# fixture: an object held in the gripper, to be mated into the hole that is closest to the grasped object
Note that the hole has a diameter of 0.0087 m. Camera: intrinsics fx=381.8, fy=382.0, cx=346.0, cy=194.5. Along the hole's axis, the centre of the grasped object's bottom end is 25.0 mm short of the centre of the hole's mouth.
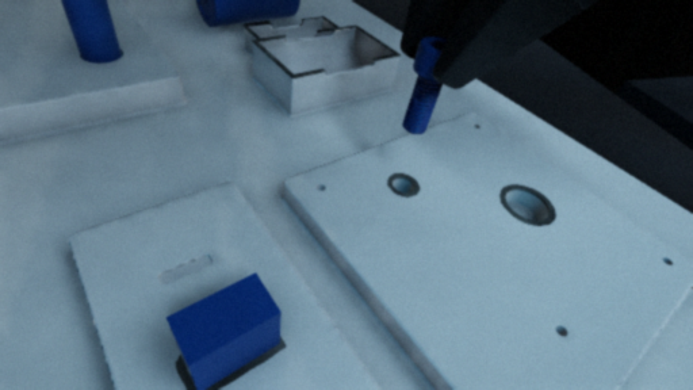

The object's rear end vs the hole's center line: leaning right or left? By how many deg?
right, 1°

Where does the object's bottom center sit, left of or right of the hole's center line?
left

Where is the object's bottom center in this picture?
(413, 128)

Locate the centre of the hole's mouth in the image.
(403, 184)

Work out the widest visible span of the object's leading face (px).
24 px

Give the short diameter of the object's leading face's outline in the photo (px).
13 px

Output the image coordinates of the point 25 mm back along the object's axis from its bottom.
(437, 57)

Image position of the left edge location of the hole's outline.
(392, 181)

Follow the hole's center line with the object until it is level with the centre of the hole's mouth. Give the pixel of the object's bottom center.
(396, 181)

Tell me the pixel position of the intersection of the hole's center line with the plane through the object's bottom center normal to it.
(422, 131)
